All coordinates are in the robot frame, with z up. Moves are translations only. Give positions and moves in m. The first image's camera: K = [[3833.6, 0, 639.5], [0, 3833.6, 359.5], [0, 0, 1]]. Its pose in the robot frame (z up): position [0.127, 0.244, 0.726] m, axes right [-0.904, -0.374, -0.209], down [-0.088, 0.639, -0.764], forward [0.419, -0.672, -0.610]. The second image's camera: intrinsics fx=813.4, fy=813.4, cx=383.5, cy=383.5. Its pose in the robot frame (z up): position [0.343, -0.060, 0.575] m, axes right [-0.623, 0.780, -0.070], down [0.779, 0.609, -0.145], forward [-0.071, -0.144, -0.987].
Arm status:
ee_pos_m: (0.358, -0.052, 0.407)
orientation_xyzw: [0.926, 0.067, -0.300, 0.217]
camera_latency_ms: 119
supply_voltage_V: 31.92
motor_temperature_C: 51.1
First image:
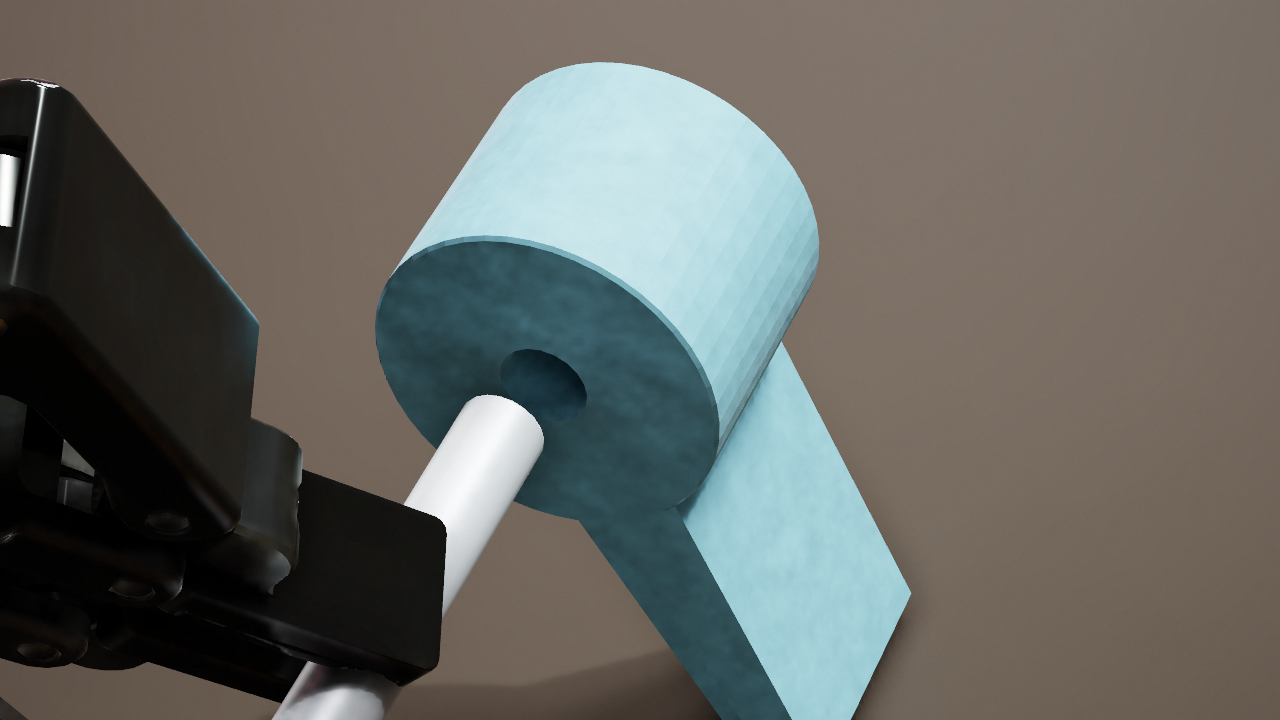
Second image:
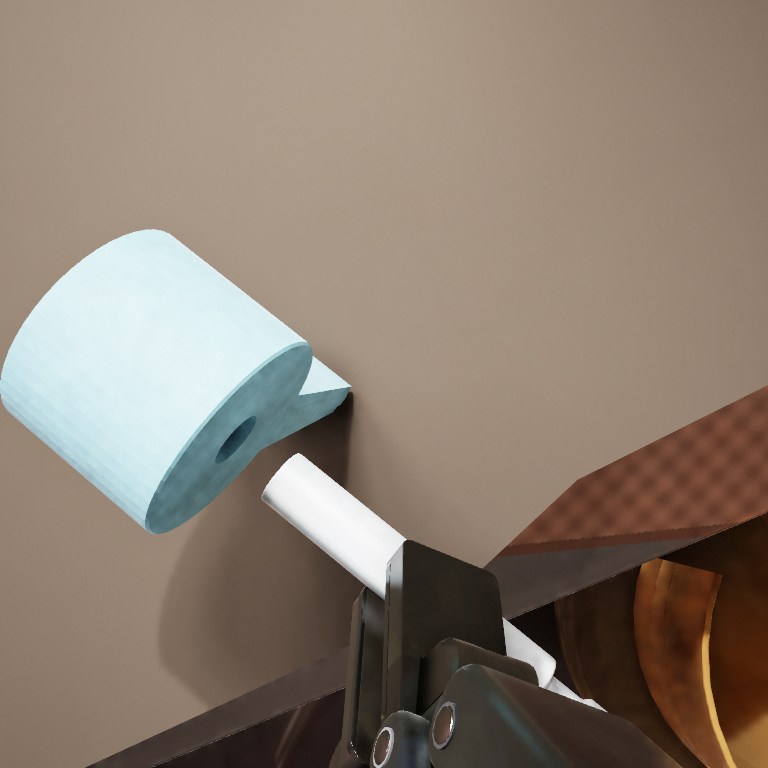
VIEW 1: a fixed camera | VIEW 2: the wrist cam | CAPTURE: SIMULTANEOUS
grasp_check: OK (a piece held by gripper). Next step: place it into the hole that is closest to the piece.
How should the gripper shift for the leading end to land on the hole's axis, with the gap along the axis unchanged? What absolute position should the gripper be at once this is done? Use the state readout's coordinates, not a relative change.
(0.358, -0.052, 0.404)
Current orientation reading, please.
[0.926, 0.067, -0.300, 0.217]
